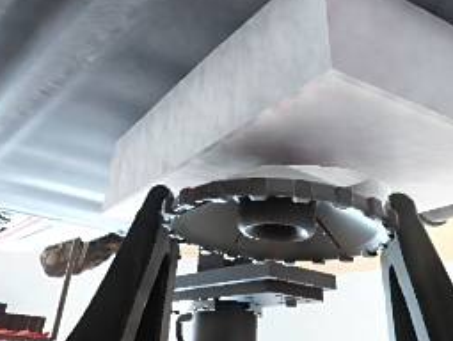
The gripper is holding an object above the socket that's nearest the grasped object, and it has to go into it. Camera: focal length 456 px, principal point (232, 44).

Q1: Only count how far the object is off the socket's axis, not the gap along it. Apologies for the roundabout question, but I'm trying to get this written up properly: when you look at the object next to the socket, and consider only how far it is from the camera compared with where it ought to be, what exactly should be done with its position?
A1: Move it farther from the camera

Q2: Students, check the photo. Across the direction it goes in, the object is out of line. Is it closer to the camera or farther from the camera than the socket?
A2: Closer

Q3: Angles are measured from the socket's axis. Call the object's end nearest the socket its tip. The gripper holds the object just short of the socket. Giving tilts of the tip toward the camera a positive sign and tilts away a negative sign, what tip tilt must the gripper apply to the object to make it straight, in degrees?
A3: +2°

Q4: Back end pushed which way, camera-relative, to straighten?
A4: Away from the camera.

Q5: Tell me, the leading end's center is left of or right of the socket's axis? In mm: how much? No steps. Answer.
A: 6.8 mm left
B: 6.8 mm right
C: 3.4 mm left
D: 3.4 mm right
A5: A

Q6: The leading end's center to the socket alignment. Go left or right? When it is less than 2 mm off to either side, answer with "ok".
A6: Right

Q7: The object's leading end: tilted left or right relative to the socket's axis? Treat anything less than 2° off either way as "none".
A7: none

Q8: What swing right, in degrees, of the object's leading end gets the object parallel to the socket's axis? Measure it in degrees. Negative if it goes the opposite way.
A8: -1

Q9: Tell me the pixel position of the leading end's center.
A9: (277, 173)

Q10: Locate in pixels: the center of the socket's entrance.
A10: (303, 195)

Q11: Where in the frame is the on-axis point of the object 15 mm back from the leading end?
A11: (276, 237)

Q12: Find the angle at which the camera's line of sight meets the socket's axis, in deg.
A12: 73°

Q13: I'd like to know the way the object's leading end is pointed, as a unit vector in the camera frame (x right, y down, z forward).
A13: [0.07, -0.79, 0.61]

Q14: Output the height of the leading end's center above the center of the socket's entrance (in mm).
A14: 1.2 mm

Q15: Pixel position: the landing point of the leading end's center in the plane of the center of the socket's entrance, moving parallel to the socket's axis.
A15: (277, 168)
